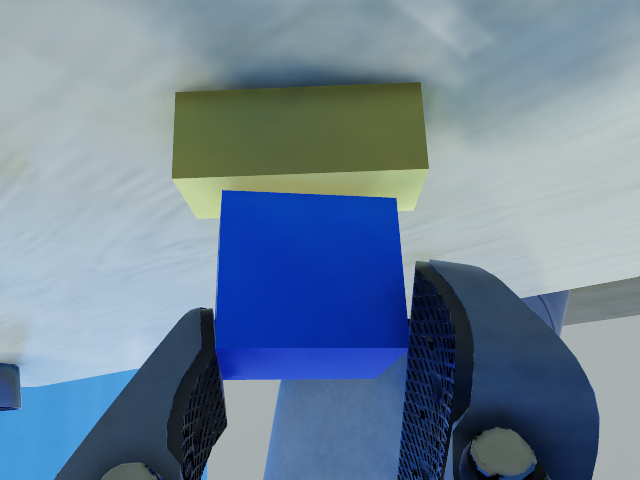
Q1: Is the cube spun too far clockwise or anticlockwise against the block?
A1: clockwise
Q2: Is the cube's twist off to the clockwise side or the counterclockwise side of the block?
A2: clockwise
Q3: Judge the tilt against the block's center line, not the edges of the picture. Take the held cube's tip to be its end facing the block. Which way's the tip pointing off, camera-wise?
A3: Away from the camera.
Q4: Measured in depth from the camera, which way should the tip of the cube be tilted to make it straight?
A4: Toward the camera
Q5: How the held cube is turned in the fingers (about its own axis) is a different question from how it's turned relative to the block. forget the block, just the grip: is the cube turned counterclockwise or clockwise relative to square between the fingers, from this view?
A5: clockwise
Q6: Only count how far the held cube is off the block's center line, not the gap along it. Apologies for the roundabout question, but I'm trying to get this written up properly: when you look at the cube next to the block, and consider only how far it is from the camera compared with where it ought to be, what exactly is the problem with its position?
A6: It's too far from the camera
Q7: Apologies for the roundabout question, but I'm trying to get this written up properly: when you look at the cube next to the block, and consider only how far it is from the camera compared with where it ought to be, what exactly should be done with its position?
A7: Move it closer to the camera
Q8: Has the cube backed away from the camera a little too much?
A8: Yes
